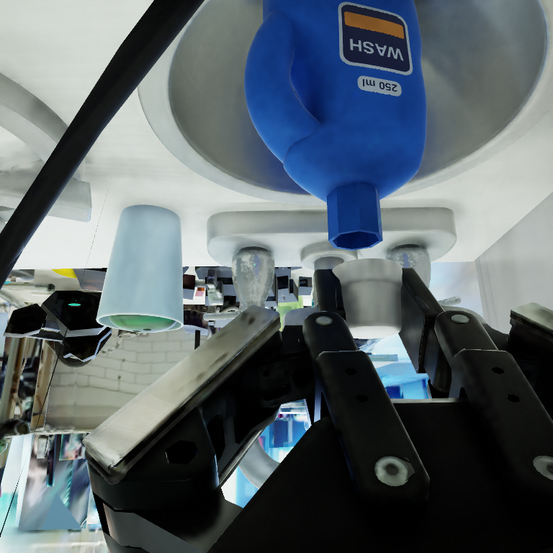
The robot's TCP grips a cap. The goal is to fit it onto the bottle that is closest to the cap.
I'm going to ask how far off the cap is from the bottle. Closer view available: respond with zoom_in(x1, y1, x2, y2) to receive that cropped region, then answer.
zoom_in(310, 190, 460, 340)
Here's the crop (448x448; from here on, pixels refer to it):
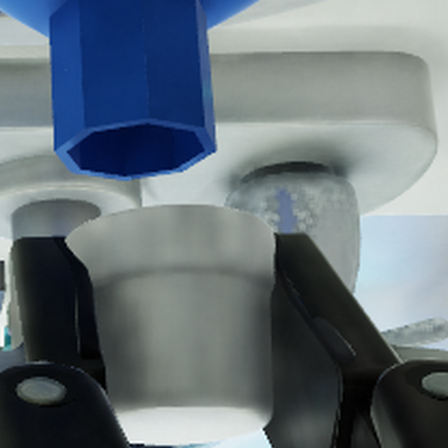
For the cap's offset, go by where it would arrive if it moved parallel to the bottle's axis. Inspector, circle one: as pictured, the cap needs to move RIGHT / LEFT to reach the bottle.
Left
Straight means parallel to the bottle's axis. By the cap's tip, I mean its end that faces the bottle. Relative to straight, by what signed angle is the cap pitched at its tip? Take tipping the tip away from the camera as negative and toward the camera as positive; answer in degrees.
-2°
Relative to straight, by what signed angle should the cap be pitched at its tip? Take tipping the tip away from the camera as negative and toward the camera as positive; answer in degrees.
+2°
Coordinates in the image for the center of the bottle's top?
(135, 151)
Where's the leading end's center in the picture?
(166, 242)
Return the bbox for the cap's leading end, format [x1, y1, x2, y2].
[61, 202, 273, 276]
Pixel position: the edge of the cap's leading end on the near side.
(164, 203)
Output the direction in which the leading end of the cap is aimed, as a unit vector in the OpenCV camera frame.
[0.00, -0.94, 0.34]
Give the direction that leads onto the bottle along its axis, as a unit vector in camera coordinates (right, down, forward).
[-0.01, -0.95, 0.32]
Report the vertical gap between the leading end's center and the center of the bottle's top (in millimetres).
12.1 mm
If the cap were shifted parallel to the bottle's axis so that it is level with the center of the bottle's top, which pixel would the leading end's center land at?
(159, 150)
